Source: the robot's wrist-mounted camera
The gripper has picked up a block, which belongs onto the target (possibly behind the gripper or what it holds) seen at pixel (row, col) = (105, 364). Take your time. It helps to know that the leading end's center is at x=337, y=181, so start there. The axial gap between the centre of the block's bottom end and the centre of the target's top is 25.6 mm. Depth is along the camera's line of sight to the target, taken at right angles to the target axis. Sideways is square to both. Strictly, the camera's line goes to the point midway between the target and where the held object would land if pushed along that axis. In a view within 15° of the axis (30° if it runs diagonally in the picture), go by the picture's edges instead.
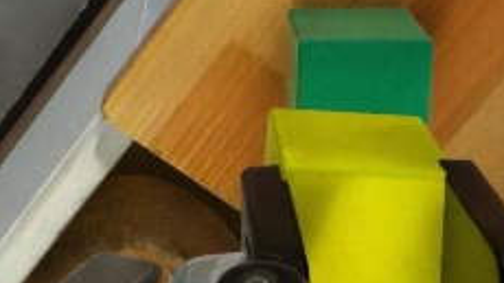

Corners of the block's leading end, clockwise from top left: x=268, y=106, x=421, y=114, x=402, y=253, x=255, y=245

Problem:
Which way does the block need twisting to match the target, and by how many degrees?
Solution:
Counterclockwise, 4°

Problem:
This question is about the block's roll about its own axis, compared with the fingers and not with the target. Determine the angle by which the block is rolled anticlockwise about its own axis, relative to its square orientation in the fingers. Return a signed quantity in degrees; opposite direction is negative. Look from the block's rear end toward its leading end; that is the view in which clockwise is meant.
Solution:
-5

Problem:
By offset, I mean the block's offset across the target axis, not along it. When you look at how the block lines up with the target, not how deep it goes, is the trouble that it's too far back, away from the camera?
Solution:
Yes

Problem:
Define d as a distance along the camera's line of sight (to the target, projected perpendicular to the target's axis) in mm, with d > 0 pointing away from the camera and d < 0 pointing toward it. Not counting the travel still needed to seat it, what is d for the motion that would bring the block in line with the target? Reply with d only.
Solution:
-2.3
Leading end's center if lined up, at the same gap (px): x=385, y=151
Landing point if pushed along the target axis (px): x=321, y=132
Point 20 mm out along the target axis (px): x=380, y=140

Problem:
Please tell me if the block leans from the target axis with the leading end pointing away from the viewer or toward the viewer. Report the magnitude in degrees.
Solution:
0°
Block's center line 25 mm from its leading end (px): x=359, y=242

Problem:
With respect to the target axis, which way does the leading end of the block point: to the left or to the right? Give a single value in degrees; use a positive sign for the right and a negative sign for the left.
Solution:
-1
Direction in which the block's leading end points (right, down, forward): [-0.02, -0.28, 0.96]
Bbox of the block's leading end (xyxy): [255, 106, 421, 253]
